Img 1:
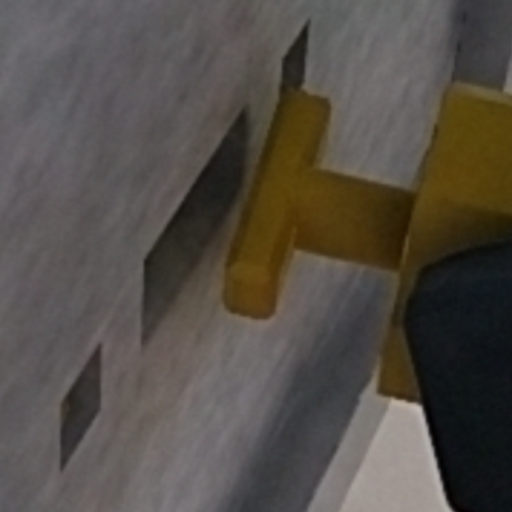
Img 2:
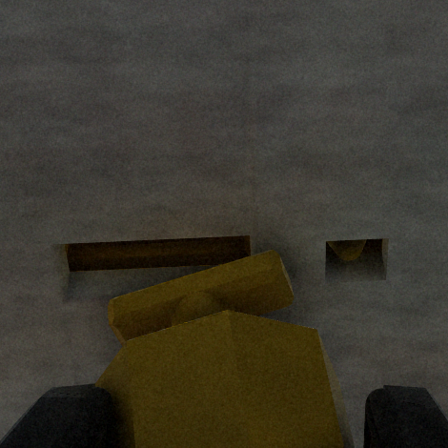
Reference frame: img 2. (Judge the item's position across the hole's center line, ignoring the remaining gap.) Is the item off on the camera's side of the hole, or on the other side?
the camera's side

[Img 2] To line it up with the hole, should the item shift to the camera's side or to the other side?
the other side

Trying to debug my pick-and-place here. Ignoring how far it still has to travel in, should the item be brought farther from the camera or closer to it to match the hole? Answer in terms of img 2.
Farther

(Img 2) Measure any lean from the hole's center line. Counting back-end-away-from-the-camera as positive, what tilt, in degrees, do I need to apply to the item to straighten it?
-2 degrees

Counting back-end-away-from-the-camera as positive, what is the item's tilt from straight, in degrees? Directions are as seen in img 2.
2 degrees

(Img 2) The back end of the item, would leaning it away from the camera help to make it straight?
No

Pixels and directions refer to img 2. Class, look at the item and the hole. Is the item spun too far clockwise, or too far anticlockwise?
anticlockwise

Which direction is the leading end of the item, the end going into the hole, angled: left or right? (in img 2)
left

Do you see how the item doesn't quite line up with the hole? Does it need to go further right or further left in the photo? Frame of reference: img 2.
It needs to go further left.

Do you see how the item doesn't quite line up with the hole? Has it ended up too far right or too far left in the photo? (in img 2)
It's ended up too far right.

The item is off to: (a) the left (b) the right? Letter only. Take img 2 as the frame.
b
